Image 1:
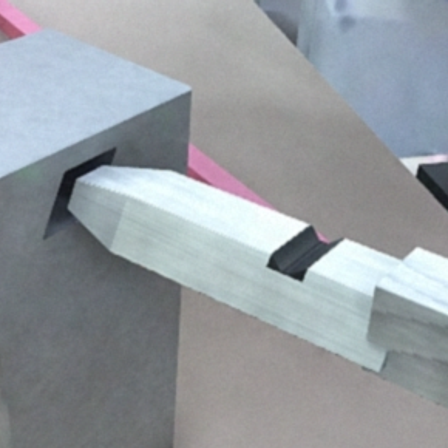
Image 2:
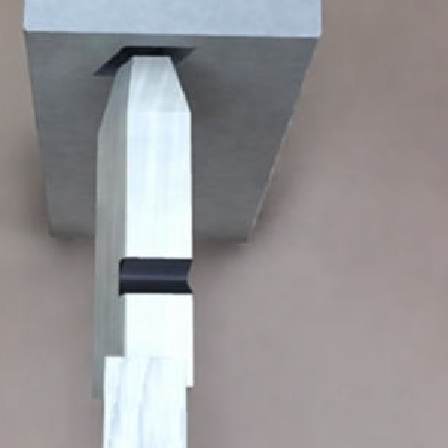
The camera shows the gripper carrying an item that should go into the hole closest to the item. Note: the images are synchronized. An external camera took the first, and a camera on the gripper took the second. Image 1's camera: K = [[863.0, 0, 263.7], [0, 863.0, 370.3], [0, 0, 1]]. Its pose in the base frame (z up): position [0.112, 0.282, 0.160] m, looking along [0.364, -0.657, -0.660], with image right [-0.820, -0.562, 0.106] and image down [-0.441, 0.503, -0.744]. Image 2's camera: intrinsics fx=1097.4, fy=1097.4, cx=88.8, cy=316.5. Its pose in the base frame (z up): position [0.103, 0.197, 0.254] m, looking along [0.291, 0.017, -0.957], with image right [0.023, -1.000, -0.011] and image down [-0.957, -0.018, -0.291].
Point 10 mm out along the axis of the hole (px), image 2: x=142, y=114
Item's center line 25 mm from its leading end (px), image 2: x=143, y=193
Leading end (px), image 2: x=143, y=62
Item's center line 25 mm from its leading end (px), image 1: x=208, y=238
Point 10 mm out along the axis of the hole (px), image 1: x=126, y=216
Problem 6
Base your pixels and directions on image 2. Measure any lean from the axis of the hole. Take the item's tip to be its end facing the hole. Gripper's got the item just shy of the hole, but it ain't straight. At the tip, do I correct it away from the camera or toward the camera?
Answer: Toward
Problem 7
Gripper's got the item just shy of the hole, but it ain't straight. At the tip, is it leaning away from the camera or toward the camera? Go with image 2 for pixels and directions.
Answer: Away
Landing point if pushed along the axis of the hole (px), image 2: x=143, y=57
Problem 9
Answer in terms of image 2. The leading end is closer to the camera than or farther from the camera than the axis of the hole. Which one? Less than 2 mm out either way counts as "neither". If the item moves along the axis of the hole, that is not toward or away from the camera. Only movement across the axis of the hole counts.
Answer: neither
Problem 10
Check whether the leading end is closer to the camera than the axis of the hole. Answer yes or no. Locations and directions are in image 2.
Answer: Yes
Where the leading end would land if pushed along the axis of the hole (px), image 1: x=80, y=184
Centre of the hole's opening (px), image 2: x=143, y=61
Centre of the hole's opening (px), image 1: x=80, y=192
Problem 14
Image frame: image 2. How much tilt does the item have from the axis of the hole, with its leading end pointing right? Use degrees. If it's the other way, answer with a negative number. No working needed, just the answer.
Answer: -1
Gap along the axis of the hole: 0.9 mm
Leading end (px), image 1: x=84, y=186
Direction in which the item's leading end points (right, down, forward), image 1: [-0.83, -0.40, 0.40]
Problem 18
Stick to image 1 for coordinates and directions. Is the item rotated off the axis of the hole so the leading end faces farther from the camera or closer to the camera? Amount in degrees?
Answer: 1 degree farther
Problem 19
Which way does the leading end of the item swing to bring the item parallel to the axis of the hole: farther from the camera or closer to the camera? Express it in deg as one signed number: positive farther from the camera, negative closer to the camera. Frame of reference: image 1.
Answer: -1
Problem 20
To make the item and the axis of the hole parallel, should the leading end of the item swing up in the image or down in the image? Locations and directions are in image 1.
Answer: Up
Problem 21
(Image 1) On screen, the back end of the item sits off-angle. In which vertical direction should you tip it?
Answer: Down
